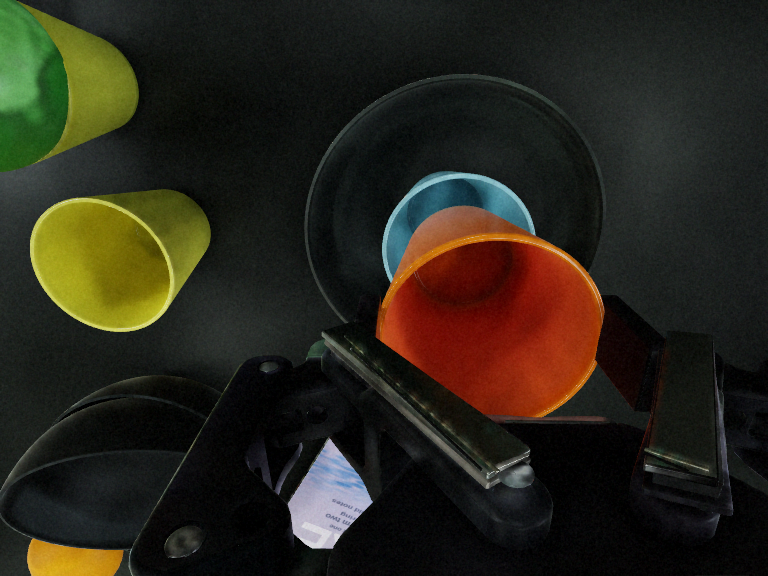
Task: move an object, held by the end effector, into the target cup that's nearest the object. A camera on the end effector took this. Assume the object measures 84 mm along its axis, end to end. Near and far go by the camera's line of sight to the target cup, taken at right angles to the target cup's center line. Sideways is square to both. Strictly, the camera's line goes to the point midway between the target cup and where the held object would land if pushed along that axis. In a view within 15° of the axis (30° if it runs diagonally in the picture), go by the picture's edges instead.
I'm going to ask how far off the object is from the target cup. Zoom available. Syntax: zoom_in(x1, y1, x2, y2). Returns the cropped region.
zoom_in(300, 120, 610, 430)
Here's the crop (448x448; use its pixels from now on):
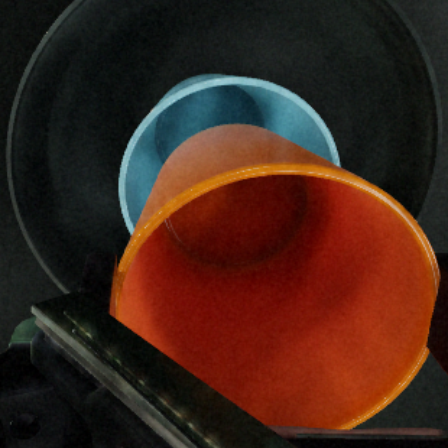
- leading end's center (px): (231, 198)
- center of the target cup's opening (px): (229, 190)
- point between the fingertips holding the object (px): (261, 274)
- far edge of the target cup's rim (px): (260, 277)
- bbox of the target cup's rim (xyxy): [126, 85, 334, 282]
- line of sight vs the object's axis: 21.5°
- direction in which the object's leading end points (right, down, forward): [0.04, -0.41, 0.91]
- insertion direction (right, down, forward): [0.04, -0.39, 0.92]
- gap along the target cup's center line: 1.4 mm
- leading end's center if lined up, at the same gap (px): (229, 191)
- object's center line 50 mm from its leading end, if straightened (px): (252, 257)
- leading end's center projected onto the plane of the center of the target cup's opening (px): (231, 197)
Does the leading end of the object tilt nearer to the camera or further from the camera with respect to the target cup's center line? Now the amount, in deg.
nearer, 0.9°
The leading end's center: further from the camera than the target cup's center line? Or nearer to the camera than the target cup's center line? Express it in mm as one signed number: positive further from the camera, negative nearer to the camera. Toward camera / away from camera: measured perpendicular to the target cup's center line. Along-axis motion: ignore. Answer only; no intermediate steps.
+2.9
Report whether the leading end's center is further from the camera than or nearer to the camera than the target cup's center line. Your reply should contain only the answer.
further
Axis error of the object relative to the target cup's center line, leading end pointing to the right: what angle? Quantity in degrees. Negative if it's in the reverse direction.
+0.3
